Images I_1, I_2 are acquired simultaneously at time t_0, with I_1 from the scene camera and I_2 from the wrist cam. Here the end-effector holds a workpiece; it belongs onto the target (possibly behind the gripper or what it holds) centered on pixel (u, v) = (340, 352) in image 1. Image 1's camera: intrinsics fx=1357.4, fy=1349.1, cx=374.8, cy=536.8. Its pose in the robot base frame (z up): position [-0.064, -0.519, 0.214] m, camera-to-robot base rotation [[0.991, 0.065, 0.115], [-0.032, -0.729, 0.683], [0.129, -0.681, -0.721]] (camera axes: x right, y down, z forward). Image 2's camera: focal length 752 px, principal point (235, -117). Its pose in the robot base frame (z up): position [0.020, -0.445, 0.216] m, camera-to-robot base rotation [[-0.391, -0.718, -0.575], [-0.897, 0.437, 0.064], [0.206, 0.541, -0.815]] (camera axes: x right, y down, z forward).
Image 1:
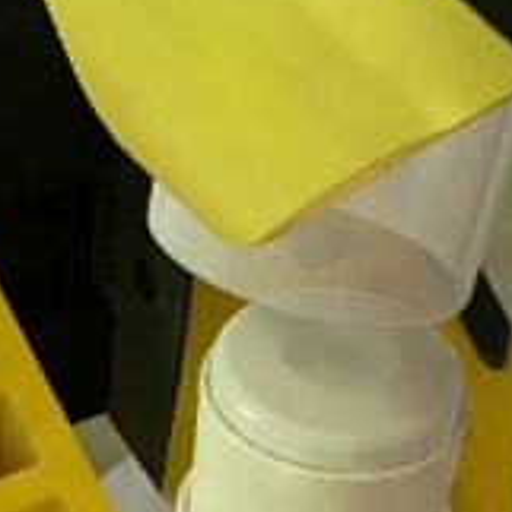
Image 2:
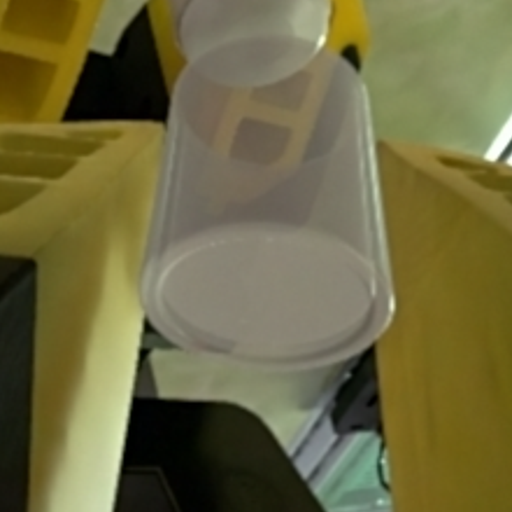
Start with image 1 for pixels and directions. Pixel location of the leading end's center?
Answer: (311, 254)
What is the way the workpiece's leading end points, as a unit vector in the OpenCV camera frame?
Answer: [-0.25, 0.81, 0.52]
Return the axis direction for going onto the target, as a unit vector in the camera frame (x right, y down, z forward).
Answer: [-0.13, 0.68, 0.72]
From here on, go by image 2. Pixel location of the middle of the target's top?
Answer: (260, 41)
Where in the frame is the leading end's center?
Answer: (270, 105)
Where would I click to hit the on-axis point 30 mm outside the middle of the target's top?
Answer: (327, 247)
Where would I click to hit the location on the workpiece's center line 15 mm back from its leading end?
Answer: (267, 207)
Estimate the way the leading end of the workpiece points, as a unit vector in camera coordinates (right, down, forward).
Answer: [0.06, -0.52, 0.85]
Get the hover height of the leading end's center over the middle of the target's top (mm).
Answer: 7.9
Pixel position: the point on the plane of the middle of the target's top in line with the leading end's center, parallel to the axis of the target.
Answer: (256, 60)
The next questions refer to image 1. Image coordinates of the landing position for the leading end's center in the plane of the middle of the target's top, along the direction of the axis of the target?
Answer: (302, 334)
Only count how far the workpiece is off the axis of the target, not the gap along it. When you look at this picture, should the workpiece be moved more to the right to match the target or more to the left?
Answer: right
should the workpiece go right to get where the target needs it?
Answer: yes
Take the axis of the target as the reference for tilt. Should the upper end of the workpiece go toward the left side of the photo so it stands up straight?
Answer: Yes
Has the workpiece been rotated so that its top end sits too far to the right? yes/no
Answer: yes
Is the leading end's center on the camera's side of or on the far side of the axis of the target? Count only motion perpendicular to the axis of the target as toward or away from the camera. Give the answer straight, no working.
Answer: Far side
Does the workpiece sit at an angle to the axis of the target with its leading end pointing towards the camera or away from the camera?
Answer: Towards
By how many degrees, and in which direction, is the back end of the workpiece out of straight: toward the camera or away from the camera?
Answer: 14°, away from the camera
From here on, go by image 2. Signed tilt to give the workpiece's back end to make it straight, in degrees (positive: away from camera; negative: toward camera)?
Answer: +6°
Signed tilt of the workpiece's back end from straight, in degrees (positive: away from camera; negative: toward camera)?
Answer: -6°
